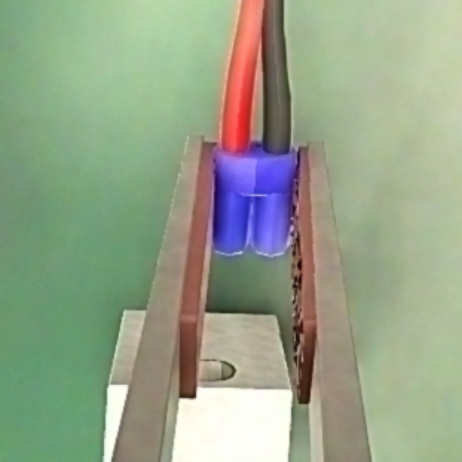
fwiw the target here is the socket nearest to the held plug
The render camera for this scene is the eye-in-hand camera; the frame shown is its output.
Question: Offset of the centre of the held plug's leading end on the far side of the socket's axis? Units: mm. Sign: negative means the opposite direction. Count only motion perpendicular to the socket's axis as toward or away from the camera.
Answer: -12.6
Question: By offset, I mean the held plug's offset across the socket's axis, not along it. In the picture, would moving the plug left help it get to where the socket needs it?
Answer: Yes
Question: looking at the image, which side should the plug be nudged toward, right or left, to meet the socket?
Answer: left
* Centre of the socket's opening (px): [191, 369]
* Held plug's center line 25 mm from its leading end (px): [255, 145]
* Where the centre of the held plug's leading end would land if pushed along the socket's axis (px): [239, 397]
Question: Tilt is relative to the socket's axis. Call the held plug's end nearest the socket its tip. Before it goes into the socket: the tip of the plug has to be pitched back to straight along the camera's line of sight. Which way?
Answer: Toward the lens
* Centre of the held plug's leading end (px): [249, 245]
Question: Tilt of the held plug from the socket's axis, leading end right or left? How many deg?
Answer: 0°
